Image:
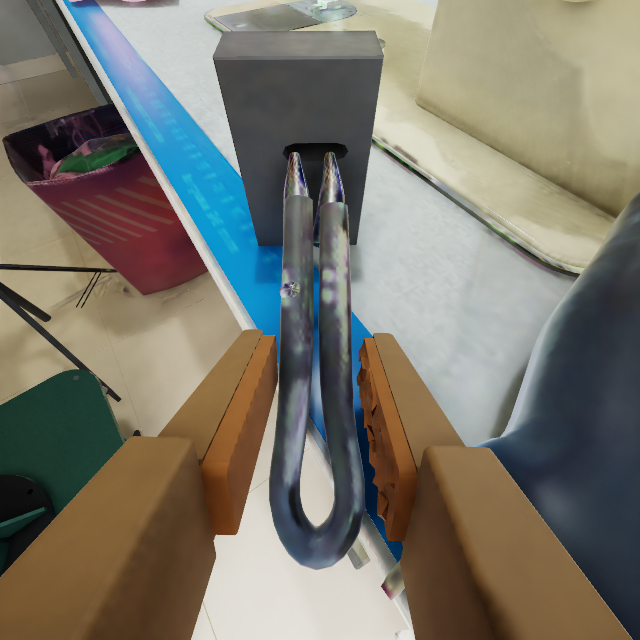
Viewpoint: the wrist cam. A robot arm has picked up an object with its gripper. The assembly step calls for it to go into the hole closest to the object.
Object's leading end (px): (312, 152)
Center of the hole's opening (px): (315, 152)
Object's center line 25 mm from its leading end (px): (312, 233)

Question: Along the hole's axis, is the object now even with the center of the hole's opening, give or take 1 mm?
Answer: Yes
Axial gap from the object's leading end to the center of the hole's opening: 0.0008 m
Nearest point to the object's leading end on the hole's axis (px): (315, 154)
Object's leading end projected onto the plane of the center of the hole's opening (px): (312, 151)

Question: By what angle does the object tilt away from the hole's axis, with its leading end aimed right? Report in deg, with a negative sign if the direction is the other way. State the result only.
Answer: +1

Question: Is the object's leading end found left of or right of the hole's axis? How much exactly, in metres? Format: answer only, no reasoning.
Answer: 0.0008 m left

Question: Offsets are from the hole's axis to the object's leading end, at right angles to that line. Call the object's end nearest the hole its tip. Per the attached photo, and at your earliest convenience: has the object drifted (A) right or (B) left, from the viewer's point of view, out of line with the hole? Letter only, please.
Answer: B

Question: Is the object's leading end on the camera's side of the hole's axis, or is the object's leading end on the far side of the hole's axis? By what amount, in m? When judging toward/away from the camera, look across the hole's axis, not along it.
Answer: 0.0004 m to the camera's side

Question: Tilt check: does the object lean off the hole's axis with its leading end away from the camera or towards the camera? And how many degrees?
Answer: 18 deg towards

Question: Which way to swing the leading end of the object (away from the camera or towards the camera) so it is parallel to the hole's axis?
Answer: Away
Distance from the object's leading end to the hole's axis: 0.0009 m
